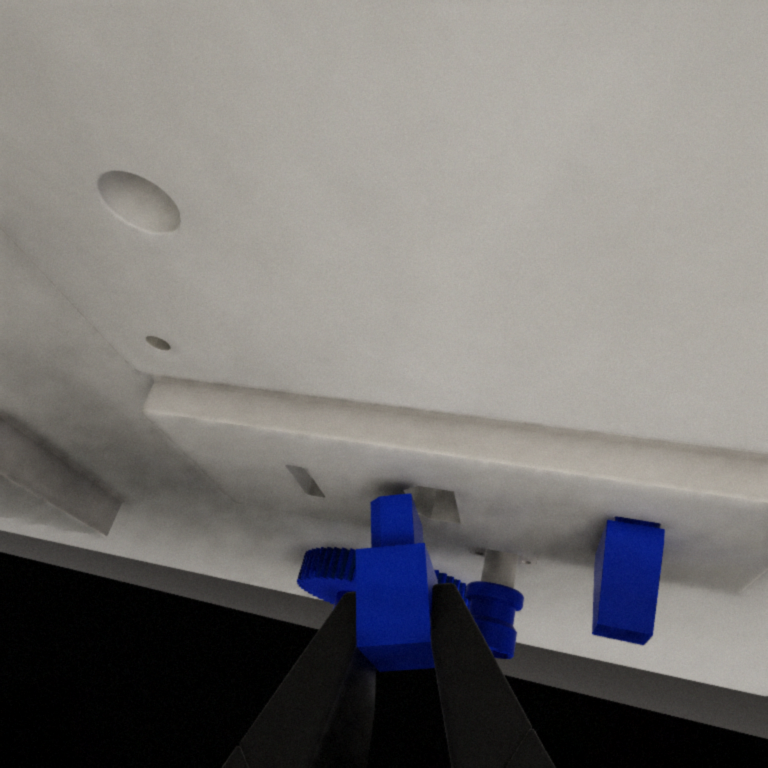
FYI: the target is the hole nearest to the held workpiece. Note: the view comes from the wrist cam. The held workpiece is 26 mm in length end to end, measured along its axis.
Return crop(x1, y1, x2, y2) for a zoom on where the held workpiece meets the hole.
crop(190, 400, 520, 730)
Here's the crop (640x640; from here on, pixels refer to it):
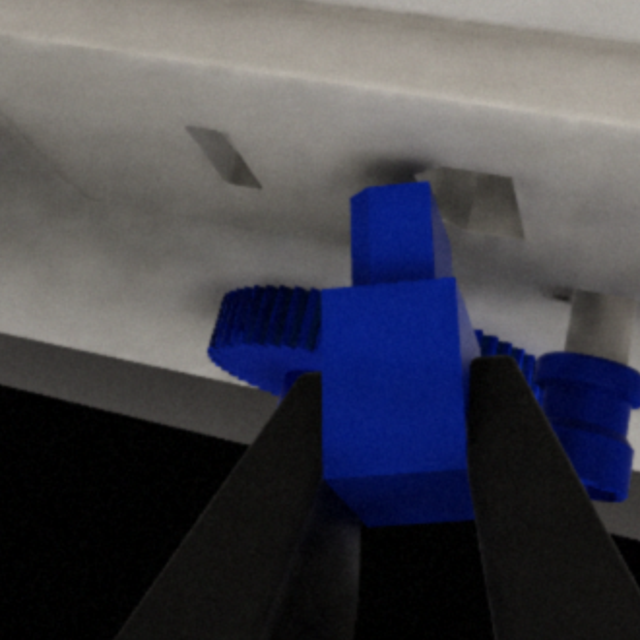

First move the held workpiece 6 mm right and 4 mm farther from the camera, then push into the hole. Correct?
Not yet. Tilt the held workpiece's back end 15° left and 6° farther from the camera, pivoting on its leading end. Then make that move, and slide it straight in.
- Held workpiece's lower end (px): (401, 218)
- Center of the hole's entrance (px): (469, 203)
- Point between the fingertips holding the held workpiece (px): (424, 383)
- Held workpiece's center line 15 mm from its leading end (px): (407, 371)
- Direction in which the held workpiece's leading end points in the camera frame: [-0.03, -0.83, 0.56]
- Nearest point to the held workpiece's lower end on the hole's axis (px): (460, 246)
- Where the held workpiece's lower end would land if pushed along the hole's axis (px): (411, 175)
